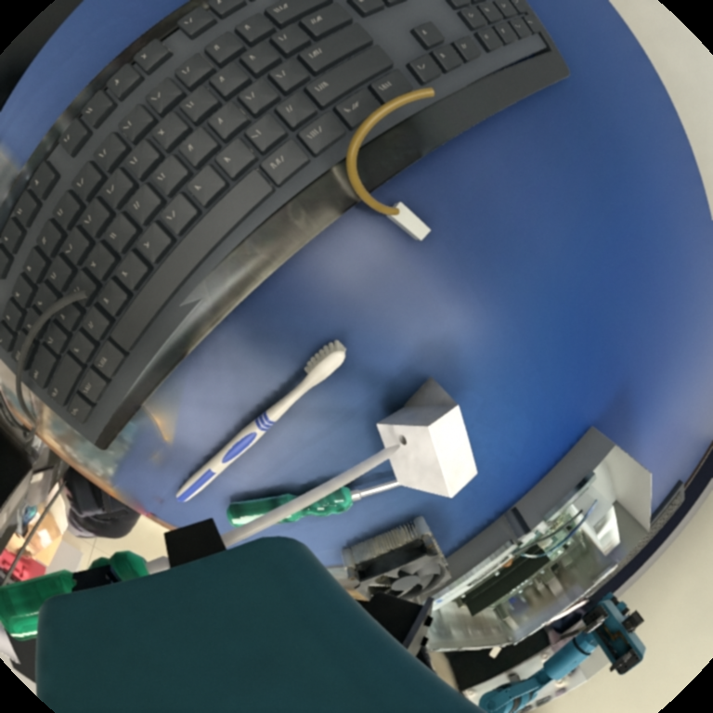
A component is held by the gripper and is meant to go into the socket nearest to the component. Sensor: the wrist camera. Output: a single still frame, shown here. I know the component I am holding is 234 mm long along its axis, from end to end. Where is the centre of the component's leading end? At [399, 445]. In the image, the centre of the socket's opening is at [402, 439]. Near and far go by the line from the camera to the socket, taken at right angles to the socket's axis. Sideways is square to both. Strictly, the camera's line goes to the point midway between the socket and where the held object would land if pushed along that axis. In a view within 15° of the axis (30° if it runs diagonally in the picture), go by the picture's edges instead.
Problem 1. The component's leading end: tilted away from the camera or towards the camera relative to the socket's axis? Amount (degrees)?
away, 7°
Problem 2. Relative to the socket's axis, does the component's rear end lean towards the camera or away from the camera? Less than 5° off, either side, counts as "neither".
towards
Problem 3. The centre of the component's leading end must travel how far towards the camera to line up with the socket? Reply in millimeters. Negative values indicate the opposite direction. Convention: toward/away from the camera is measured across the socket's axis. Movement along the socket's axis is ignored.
5.0
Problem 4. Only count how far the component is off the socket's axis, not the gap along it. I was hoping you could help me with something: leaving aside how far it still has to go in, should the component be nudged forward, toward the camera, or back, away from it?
forward
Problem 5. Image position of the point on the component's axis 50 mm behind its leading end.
[335, 483]
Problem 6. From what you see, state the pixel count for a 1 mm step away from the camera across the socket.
0.9
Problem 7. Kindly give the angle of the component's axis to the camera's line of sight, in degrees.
51°
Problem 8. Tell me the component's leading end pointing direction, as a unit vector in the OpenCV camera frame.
[0.74, -0.24, 0.63]
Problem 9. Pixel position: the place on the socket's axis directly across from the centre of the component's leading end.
[401, 440]
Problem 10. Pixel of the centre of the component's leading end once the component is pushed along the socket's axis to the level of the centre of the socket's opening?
[400, 444]
